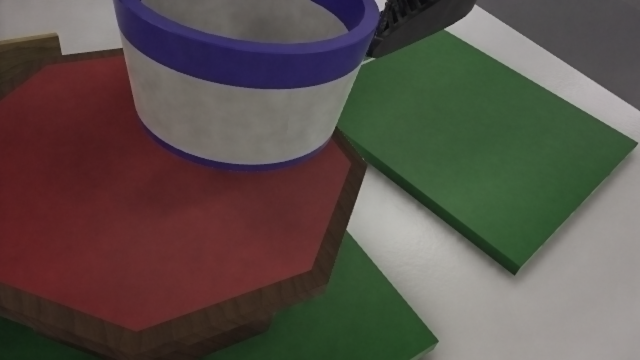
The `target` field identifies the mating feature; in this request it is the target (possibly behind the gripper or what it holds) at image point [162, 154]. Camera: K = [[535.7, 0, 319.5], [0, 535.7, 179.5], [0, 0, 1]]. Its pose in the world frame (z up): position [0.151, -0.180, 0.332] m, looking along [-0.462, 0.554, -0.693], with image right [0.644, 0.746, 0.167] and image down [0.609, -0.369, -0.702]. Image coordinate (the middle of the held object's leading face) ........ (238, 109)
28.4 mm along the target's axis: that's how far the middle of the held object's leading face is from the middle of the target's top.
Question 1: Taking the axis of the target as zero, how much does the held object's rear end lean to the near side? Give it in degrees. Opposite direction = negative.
-4
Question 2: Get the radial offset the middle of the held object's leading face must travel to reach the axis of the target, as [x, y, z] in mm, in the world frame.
[-20.8, -15.1, 0.0]
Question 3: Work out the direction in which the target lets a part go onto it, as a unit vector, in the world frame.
[0.00, 0.00, -1.00]
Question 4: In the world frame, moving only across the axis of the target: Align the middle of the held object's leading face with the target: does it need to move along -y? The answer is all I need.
Yes
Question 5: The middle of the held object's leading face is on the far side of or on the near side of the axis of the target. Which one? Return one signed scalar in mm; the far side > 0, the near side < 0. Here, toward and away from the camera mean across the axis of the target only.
-9.6
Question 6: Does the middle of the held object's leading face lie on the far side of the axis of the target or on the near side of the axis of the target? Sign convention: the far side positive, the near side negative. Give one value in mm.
-9.6
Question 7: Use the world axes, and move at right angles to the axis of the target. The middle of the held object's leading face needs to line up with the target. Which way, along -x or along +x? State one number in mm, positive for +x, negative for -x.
-20.8
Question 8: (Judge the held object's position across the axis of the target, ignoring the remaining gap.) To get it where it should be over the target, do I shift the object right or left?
left
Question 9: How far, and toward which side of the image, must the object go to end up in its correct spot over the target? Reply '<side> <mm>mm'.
left 23.9mm
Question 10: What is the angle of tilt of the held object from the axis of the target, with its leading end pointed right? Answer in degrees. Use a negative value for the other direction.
-1
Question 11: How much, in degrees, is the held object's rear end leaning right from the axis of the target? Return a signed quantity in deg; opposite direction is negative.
1
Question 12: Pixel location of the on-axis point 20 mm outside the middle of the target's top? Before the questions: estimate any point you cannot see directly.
(159, 108)
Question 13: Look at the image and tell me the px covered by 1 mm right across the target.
3.0
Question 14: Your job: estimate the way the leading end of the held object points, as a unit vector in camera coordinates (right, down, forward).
[-0.18, 0.75, 0.64]
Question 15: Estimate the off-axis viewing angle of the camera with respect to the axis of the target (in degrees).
47
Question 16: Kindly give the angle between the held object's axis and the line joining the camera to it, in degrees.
56
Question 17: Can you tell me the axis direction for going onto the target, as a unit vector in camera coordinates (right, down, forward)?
[-0.17, 0.70, 0.69]
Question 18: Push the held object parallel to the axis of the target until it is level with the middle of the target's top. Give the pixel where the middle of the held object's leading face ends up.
(233, 175)
